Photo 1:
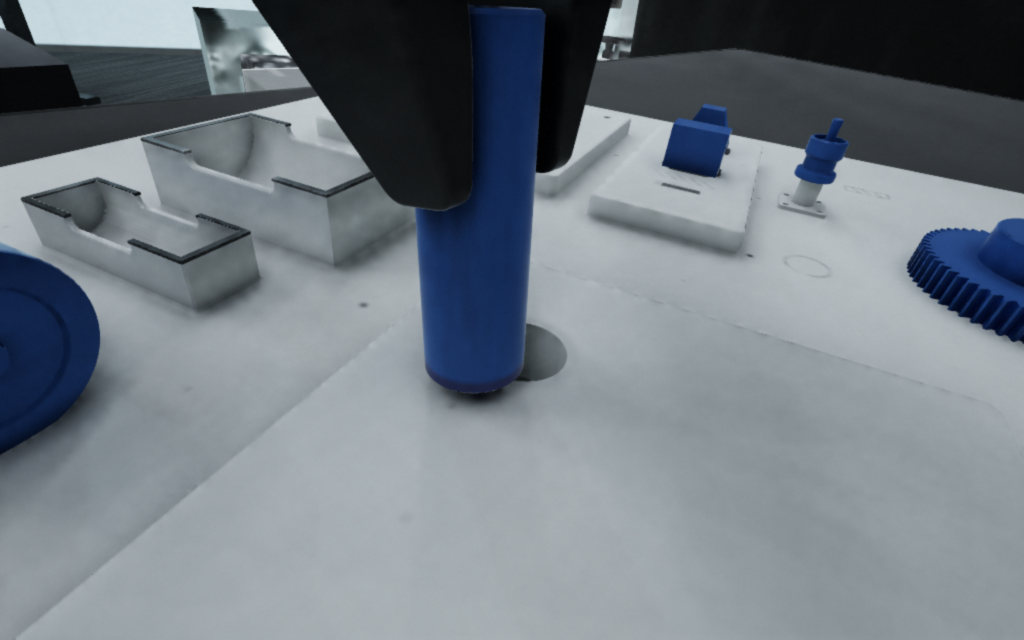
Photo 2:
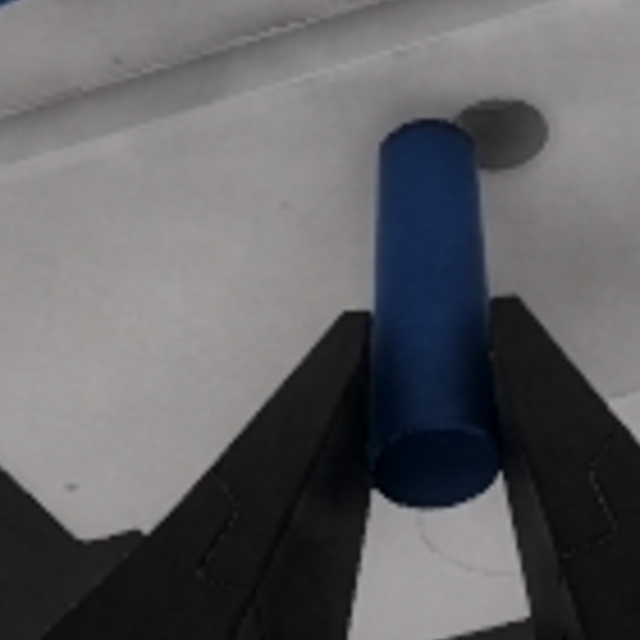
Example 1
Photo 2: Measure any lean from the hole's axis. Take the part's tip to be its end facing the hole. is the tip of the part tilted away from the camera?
yes
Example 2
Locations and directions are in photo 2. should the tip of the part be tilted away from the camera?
no
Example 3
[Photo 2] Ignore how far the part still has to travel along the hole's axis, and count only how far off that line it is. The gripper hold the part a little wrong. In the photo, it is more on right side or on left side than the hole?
Left side
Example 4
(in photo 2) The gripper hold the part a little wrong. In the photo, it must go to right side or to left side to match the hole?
Right side
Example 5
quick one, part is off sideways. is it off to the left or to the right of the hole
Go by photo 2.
to the left
